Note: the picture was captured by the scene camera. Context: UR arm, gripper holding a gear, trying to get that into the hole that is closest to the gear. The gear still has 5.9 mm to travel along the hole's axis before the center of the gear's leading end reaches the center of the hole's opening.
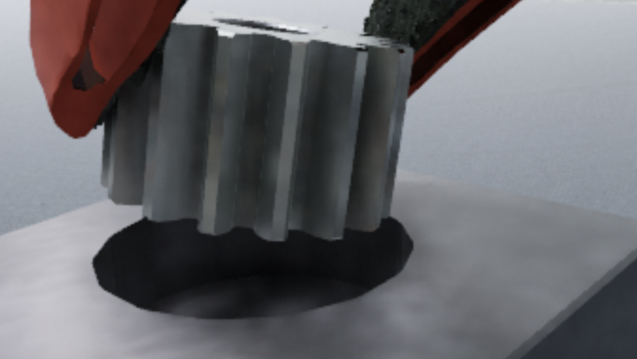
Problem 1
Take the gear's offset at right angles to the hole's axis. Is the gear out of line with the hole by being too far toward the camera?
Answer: No

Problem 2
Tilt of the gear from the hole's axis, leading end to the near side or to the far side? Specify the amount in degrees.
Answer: Near side, 4.6°

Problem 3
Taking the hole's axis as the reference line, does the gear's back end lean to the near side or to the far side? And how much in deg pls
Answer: Far side, 4.6°

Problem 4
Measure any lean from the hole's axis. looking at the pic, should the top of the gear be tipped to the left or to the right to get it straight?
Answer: left

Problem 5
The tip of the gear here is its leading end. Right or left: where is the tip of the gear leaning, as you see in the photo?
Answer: left
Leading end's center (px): (248, 197)
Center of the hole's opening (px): (255, 246)
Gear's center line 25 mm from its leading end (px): (266, 27)
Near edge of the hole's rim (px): (261, 318)
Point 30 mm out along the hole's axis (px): (241, 40)
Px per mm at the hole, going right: 6.9
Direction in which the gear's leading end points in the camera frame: [-0.14, 0.95, 0.27]
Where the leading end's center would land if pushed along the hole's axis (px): (251, 234)
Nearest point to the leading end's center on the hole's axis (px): (252, 208)
